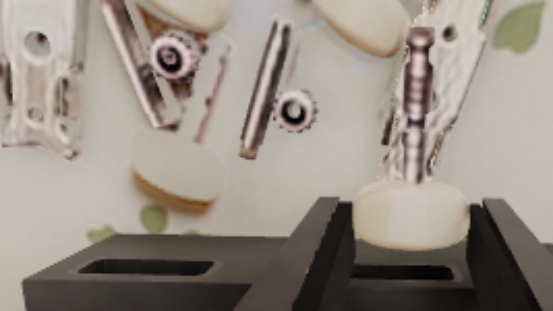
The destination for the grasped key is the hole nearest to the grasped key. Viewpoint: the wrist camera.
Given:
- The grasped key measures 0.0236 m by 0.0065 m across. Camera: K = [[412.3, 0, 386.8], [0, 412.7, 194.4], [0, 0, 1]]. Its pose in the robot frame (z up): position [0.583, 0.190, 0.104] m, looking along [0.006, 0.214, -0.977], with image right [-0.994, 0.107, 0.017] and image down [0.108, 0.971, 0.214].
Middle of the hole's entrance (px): [393, 271]
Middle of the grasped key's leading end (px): [409, 245]
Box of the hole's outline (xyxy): [332, 263, 456, 281]
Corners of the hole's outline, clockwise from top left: [335, 263], [449, 266], [456, 281], [332, 278]
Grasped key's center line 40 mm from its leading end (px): [418, 37]
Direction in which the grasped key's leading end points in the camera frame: [-0.02, 0.95, 0.32]
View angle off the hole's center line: 67°
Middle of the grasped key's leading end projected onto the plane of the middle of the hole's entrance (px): [407, 273]
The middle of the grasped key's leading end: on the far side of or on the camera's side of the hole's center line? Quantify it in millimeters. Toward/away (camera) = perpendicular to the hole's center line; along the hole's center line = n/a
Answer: Camera's side, 0.4 mm
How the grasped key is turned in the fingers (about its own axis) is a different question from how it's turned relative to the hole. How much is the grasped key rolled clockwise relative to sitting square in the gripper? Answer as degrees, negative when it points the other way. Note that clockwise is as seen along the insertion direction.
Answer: -1
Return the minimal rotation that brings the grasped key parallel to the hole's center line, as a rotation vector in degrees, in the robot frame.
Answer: [6, -1, -1]
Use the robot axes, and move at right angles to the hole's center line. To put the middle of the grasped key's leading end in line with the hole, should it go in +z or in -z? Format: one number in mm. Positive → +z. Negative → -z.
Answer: -0.6
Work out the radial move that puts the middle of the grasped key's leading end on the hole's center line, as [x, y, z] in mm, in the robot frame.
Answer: [2.9, -0.4, -0.6]
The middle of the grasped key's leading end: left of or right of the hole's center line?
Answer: Right
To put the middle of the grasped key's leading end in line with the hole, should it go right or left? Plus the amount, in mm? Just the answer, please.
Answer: Left, 3.0 mm
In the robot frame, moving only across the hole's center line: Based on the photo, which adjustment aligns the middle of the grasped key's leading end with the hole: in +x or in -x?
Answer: +x
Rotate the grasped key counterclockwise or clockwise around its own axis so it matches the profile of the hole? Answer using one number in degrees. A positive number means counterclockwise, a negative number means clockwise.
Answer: 3
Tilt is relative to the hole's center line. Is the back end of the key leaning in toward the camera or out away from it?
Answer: toward
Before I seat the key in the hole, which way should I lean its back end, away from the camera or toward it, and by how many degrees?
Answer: Away from the camera, by 7 degrees.
